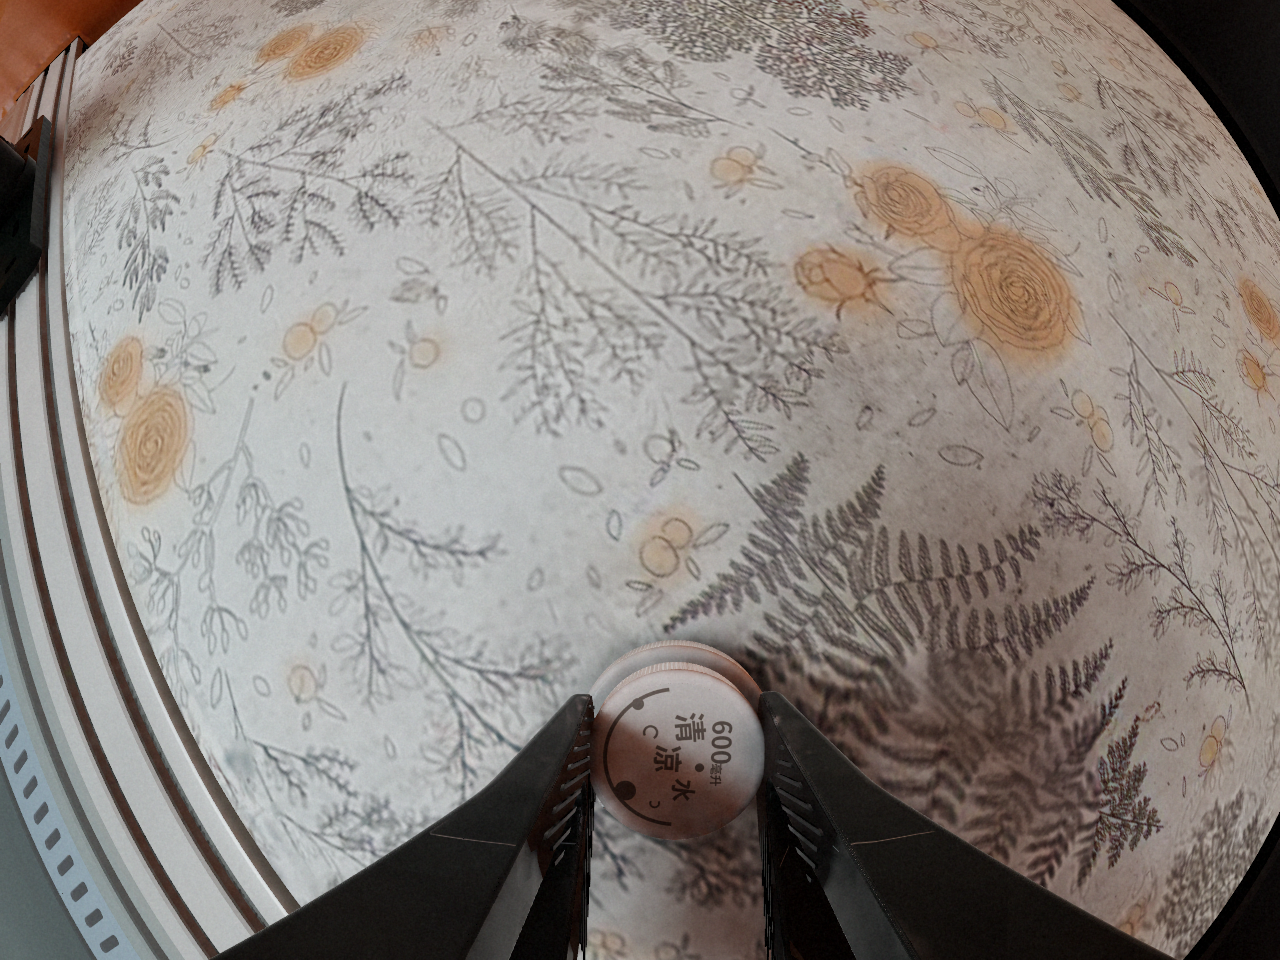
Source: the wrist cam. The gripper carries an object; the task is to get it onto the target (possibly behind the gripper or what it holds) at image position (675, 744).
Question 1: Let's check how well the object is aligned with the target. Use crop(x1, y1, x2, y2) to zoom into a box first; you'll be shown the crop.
crop(510, 500, 940, 930)
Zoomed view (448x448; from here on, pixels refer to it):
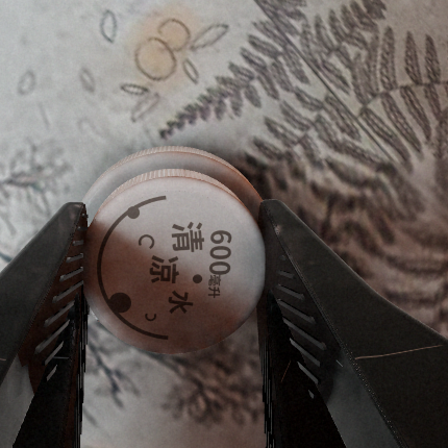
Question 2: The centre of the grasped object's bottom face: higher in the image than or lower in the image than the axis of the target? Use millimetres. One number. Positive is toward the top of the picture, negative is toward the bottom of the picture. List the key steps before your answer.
Leading end at [172, 251], target at [172, 255]
Gap along the axis ≈ 5.5 mm
Pushed straight on, it lands at [171, 245]
Its miss has a component of 9.9 px toward the top of the picture
Scale that way ≈ 5.28 px/mm
Offset = 9.9 / 5.28 = 1.9 mm
Answer: 1.9
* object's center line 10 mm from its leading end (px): [173, 262]
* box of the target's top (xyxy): [67, 152, 276, 351]
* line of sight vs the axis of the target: 12°
